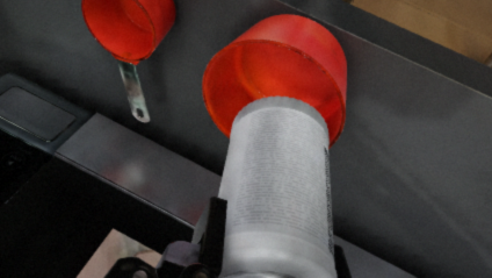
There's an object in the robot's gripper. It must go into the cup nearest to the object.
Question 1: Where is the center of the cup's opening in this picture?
(269, 107)
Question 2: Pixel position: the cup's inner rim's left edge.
(205, 75)
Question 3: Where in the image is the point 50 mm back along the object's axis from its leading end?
(273, 204)
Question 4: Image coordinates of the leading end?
(279, 130)
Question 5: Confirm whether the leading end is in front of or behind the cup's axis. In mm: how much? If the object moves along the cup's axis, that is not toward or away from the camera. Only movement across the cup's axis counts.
In front, 10 mm
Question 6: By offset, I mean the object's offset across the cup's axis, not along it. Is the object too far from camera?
No
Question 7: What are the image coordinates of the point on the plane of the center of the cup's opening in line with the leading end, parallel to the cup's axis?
(291, 105)
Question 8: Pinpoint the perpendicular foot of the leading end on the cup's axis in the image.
(256, 131)
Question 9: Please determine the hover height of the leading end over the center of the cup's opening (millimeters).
23 mm
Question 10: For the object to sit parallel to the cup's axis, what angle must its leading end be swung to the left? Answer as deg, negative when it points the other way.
-13
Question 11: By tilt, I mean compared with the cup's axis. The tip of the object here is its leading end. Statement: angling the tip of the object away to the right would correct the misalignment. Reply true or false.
true
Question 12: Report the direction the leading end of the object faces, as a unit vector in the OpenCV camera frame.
[0.12, -0.64, 0.76]
